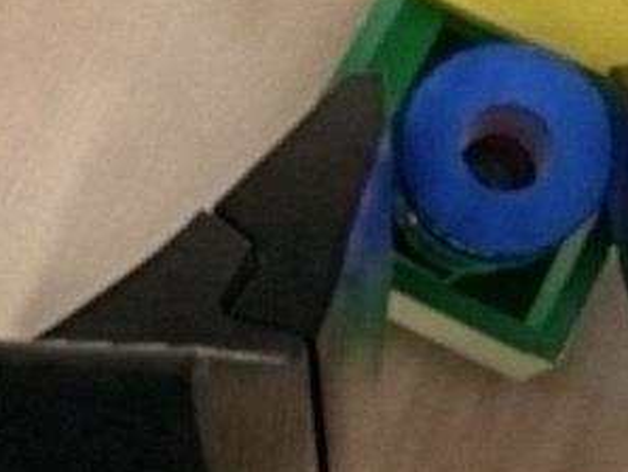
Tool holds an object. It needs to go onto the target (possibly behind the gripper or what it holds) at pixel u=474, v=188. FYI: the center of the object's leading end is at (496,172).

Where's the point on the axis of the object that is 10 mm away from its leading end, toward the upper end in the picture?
(504,155)

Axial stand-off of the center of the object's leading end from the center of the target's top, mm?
Can't tell exactly from nearly end-on: roughly 14 to 28 mm. A look from the side would settle it.

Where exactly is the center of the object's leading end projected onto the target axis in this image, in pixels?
(484,152)

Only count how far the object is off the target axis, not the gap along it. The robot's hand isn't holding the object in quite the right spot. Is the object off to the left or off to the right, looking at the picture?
It's off to the right.

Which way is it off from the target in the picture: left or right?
Right

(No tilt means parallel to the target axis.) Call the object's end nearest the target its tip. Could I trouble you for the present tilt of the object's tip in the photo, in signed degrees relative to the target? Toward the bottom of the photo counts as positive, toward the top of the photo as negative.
-4°

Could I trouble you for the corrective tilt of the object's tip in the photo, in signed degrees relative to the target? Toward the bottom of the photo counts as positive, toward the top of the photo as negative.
+4°

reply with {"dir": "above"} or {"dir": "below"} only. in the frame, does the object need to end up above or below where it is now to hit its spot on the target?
{"dir": "above"}
